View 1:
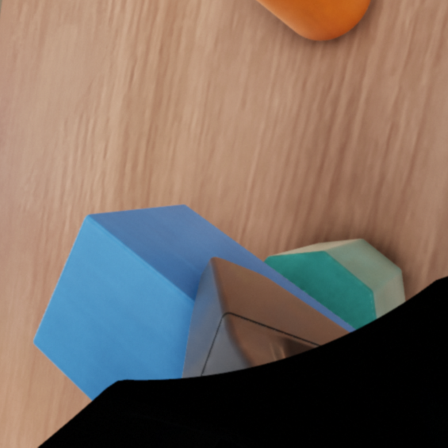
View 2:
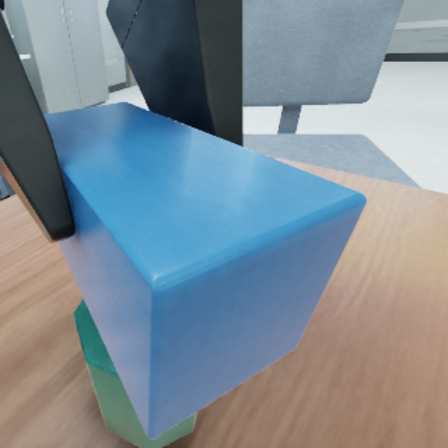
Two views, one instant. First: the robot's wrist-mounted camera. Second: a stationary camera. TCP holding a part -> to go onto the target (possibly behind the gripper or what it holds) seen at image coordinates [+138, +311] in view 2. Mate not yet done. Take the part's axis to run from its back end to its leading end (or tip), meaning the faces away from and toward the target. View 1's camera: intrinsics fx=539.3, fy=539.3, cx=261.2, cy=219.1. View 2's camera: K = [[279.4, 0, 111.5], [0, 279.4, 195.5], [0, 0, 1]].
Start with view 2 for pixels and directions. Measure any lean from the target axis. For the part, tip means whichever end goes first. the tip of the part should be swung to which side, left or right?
right

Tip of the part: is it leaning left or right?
Left.

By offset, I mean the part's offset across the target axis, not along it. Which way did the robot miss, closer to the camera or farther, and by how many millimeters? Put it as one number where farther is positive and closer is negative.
-2.7 mm

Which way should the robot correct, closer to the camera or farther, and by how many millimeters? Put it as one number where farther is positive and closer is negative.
+2.7 mm
